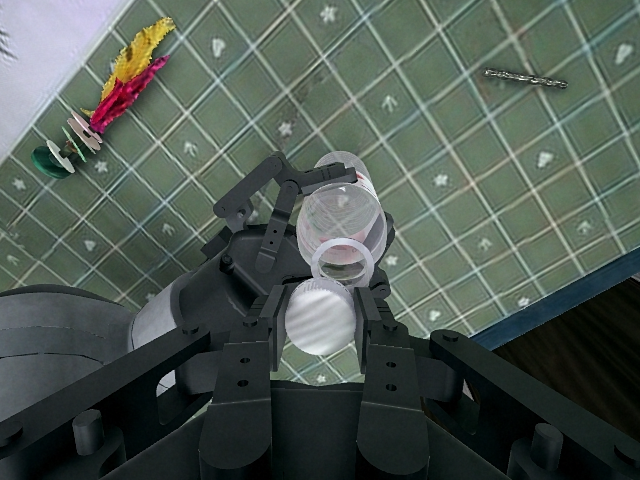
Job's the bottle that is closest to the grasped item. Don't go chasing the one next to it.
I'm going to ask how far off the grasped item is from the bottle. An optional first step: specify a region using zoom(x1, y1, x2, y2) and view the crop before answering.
zoom(250, 180, 440, 370)
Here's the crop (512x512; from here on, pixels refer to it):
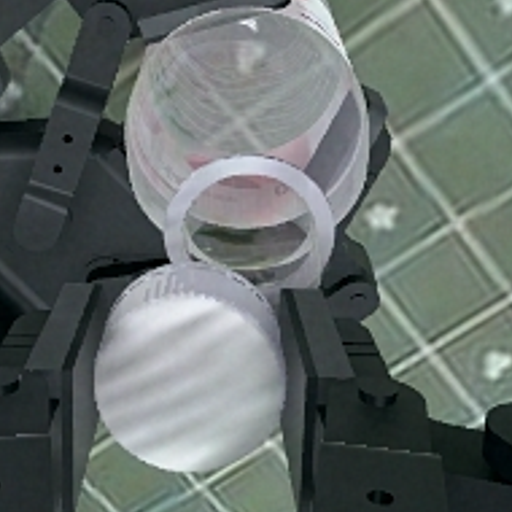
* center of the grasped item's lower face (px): (191, 346)
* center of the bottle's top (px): (248, 235)
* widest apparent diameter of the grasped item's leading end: 178 px
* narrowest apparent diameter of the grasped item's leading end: 166 px
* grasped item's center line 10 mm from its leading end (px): (190, 370)
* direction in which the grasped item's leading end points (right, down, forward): [0.03, -0.20, 0.98]
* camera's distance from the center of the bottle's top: 17.5 cm
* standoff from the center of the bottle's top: 22.6 mm
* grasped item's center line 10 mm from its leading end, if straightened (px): (189, 381)
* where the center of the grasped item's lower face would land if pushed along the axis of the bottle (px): (196, 280)
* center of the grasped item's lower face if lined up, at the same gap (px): (251, 297)

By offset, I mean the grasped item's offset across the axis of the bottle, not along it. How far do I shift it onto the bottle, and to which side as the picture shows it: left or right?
10.1 mm to the right

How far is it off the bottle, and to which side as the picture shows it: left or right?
10.1 mm to the left

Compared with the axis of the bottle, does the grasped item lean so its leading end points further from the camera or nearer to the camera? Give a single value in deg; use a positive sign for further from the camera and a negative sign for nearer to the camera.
+12

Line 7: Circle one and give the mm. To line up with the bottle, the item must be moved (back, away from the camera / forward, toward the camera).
Forward, toward the camera, 10.4 mm
